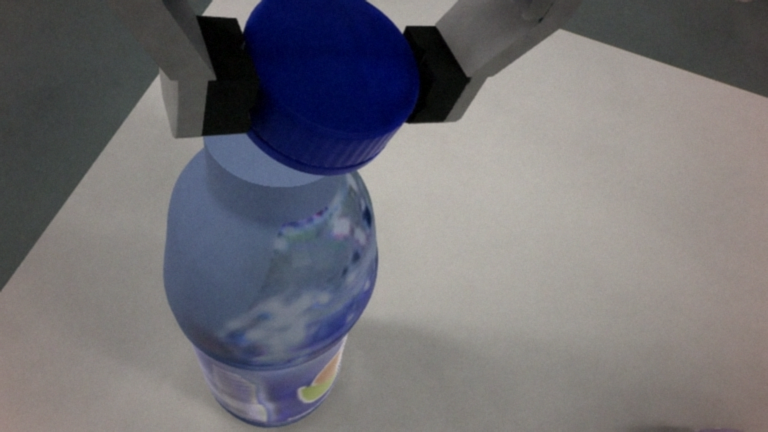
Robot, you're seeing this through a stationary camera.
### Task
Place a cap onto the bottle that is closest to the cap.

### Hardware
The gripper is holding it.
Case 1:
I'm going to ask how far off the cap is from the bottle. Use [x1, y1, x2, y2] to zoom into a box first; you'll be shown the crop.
[170, 0, 490, 320]
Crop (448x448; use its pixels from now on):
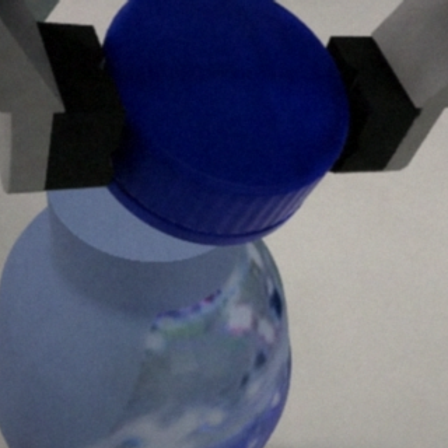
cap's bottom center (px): (201, 140)
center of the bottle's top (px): (150, 181)
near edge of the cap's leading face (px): (192, 244)
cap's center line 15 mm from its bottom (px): (229, 89)
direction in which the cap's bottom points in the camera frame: [-0.40, 0.35, 0.85]
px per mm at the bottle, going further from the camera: 4.5
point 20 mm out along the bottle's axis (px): (152, 95)
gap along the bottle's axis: 5 mm
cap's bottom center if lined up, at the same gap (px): (150, 160)
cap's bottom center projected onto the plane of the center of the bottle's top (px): (199, 161)
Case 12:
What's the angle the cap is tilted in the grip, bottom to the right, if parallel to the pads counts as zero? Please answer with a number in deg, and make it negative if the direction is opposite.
1
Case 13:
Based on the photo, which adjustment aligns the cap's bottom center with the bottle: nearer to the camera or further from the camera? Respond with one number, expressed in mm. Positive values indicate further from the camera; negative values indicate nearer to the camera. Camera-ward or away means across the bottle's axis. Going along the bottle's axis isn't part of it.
-6
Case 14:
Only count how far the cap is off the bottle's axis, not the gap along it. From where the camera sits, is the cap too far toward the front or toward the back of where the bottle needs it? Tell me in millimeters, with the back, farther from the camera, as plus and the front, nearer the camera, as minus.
+6 mm
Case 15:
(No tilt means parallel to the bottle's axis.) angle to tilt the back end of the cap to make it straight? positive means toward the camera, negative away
-9°
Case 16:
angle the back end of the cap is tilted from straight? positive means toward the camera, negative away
+9°
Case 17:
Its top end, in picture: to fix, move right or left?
left
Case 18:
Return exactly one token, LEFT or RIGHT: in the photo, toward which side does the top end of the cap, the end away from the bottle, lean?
RIGHT
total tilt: 15°
